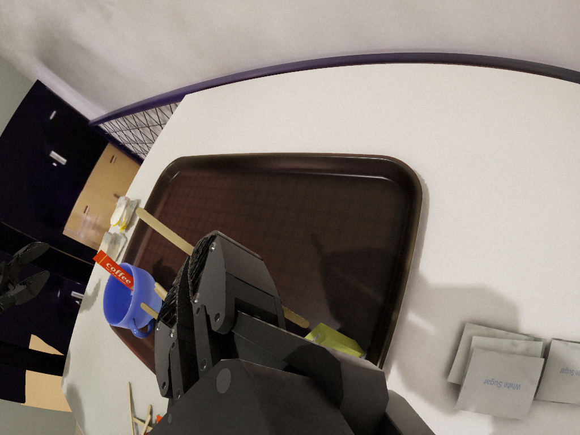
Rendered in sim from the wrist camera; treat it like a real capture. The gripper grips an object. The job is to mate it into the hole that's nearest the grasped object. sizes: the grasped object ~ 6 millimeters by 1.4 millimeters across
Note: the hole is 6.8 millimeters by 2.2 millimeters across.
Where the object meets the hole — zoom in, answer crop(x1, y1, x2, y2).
crop(260, 270, 360, 370)
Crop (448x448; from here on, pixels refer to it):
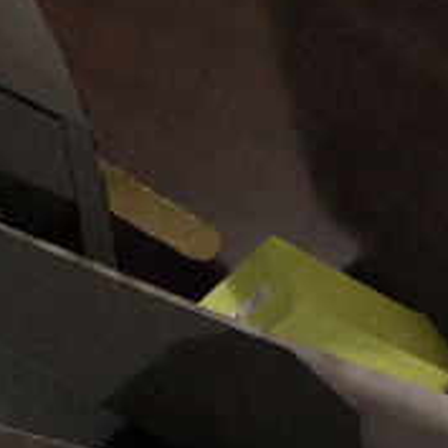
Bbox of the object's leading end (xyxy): [205, 236, 226, 265]
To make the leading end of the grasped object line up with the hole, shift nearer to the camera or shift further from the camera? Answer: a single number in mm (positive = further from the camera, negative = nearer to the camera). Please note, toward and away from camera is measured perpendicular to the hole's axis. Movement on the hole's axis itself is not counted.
0.6
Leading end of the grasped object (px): x=215, y=250
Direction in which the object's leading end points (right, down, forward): [0.78, 0.59, 0.21]
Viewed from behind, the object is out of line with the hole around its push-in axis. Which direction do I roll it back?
Clockwise
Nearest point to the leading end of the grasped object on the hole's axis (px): x=197, y=278
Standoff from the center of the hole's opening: 12.4 mm
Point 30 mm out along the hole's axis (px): x=117, y=236
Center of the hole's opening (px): x=249, y=304
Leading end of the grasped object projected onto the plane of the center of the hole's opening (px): x=267, y=278
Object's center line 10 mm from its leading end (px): x=167, y=222
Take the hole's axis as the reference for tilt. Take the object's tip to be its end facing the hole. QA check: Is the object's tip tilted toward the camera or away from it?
The tip is tilted 10° toward the camera.
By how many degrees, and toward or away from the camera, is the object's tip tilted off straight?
10 degrees, toward the camera.
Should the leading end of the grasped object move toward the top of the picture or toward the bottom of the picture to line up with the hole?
Down
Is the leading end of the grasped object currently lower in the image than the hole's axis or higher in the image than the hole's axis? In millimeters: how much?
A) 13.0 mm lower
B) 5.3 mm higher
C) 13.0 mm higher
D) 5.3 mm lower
B
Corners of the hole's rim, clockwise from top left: x=233, y=313, x=262, y=287, x=266, y=296, x=237, y=322
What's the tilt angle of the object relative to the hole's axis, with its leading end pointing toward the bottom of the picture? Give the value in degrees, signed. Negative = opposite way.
2
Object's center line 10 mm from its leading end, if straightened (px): x=171, y=226
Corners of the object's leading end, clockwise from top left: x=223, y=236, x=226, y=239, x=208, y=265, x=205, y=262
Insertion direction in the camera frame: [0.72, 0.58, 0.39]
